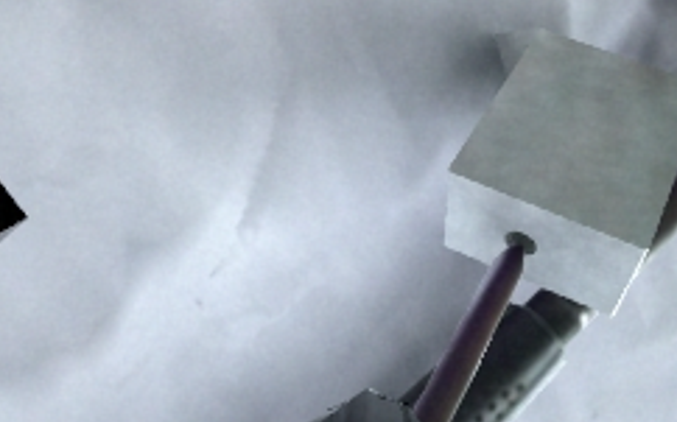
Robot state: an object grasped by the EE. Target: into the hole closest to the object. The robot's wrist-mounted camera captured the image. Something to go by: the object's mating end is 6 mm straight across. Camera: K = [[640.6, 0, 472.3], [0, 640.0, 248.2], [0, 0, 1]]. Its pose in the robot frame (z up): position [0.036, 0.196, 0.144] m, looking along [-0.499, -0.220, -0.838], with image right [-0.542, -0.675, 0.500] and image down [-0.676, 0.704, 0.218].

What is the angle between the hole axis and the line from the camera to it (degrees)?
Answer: 55°

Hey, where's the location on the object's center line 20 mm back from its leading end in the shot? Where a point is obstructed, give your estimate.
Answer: (477, 327)

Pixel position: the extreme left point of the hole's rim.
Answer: (504, 235)

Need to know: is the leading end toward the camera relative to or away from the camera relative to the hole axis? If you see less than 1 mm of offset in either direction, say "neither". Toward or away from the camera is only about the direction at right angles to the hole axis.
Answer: neither

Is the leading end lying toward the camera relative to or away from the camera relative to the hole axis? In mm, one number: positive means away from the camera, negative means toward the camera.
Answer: 0

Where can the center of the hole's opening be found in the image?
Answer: (520, 243)

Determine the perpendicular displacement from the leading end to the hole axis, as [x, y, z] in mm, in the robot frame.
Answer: [0.1, -0.1, 0.1]

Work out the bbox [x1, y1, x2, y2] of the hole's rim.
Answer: [504, 231, 536, 255]

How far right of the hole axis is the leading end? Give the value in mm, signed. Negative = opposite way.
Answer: 0

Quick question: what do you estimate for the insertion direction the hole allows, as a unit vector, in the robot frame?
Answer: [0.00, -0.92, -0.40]

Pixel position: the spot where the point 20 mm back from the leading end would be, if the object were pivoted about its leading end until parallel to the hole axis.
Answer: (474, 331)

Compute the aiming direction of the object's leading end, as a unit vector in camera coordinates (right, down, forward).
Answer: [0.39, -0.68, 0.62]

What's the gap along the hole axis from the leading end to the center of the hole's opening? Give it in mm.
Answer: 1 mm

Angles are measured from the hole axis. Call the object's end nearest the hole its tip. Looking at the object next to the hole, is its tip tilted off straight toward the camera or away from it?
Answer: Its tip is tilted off away from the camera.

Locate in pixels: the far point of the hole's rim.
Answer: (515, 252)

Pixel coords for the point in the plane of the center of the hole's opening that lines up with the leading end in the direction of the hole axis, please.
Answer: (519, 243)

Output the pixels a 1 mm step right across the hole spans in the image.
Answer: 5.2

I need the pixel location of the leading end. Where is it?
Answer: (517, 247)

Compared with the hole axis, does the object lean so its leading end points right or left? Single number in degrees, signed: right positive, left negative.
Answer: 0
